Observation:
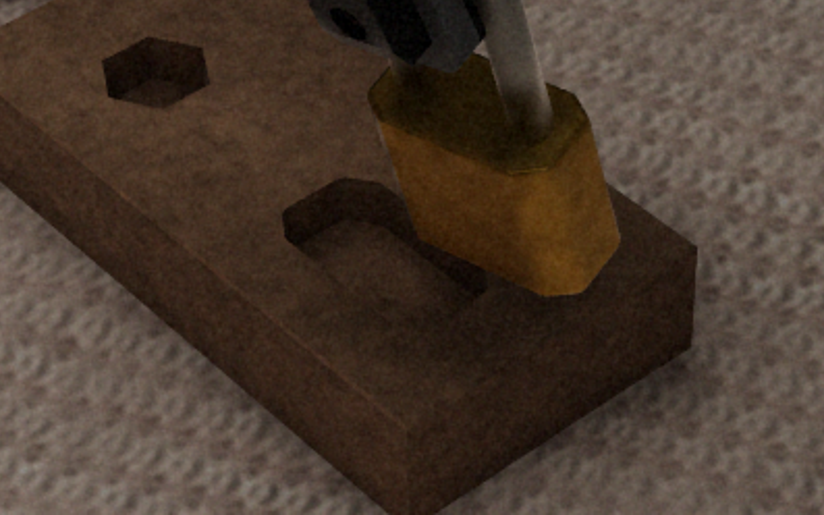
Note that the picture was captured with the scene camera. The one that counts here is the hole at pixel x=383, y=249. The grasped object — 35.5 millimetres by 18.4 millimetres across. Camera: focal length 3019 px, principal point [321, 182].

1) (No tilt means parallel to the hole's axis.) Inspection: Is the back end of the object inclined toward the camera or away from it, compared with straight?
The back end is inclined 9° toward the camera.

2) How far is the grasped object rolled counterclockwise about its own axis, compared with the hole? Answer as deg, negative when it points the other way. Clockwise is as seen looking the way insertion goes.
12

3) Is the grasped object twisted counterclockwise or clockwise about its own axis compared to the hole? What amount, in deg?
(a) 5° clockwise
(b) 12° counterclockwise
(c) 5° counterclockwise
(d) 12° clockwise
b

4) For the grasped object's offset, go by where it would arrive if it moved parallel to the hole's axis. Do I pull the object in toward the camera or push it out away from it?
Push it out away from the camera, 17.2 mm.

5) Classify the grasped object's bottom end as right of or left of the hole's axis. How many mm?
right, 21.5 mm

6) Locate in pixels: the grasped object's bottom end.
[513, 229]

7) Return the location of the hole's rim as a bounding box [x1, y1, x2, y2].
[283, 177, 486, 325]

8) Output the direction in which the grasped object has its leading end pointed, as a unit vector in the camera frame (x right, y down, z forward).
[0.23, 0.62, 0.75]

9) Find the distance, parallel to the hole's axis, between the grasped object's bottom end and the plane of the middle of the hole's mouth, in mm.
19.8 mm

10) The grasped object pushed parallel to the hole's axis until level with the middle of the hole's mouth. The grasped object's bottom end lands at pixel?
[512, 318]
